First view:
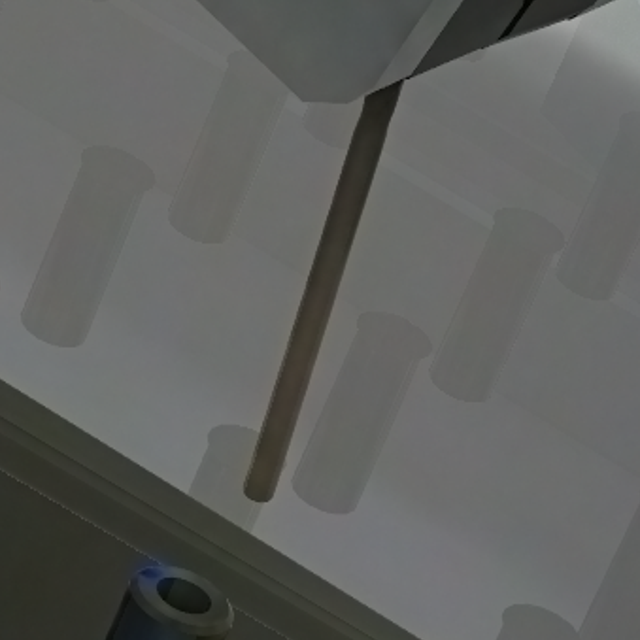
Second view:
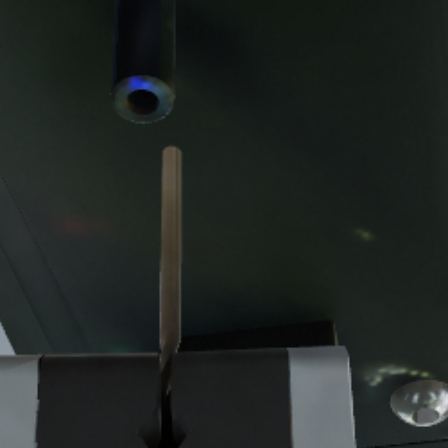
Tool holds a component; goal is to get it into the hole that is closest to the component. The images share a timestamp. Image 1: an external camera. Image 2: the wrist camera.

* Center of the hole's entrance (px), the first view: (183, 595)
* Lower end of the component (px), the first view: (257, 495)
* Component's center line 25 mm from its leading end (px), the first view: (366, 146)
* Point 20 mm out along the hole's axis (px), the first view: (295, 340)
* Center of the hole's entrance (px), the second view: (142, 102)
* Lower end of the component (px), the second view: (171, 152)
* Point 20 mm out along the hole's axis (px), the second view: (138, 242)
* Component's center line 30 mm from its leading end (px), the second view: (169, 363)
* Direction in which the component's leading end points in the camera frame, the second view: [-0.03, -0.72, 0.69]
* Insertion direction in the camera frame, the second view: [-0.02, -0.79, 0.61]
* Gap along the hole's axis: 7 mm
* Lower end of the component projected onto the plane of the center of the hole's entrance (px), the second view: (172, 104)
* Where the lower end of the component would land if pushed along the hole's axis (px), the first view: (217, 585)
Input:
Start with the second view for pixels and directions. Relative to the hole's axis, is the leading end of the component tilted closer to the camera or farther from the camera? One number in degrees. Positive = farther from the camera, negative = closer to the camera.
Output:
6
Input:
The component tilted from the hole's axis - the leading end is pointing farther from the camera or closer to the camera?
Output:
Farther
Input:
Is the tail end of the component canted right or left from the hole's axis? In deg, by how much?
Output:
0°
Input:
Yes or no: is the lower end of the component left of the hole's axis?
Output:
No
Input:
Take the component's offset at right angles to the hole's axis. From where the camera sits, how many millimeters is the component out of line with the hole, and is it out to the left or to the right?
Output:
3 mm, to the right
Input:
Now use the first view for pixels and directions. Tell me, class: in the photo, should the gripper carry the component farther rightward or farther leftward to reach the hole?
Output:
It should carry it farther leftward.
